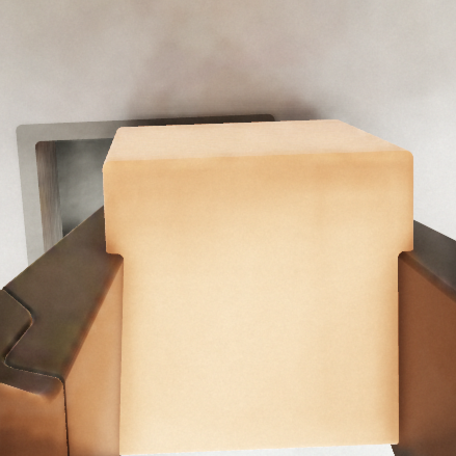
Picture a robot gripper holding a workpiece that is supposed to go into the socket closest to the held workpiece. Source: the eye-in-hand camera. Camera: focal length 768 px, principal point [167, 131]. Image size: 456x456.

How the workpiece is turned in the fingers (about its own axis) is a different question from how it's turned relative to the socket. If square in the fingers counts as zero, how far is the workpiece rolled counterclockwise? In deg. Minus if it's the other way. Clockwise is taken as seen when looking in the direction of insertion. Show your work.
Across its leading end, its midline runs from [121, 235] to [341, 227]
Square in the fingers, that would run from [121, 232] to [341, 230]
So it's rolled about 2° counterclockwise
Answer: 2
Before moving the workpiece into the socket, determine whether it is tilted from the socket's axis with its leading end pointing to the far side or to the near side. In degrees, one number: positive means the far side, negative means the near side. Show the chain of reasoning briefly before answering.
Leading end at [231, 231]
30 mm back along its center line: [256, 293]
If it were straight, that would be at [252, 319]
The difference has a component of 25.4 px to the near side
At about 7.61 px/mm, that's 25.4 / 7.61 = 3.3 mm
Its tail end leans asin(3.3 / 30) = 6° that way, so its leading end points to the far side
Answer: 6
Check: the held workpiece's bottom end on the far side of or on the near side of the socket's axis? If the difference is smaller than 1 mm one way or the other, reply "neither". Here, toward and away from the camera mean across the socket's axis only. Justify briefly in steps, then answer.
Leading end at [231, 231], socket at [151, 240]
Gap along the axis ≈ 4.5 mm
Pushed straight in, it lands at [229, 221]
Its miss has a component of 12.2 px to the near side
Scale that way ≈ 5.7 px/mm
Offset = 12.2 / 5.7 = 2.1 mm
Answer: near side
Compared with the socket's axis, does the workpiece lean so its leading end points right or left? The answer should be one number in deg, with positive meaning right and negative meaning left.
-1
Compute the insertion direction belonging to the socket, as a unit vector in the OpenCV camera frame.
[0.00, -0.23, 0.97]
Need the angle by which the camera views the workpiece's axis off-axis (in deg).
15°
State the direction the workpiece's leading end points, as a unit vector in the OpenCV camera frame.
[-0.02, -0.12, 0.99]
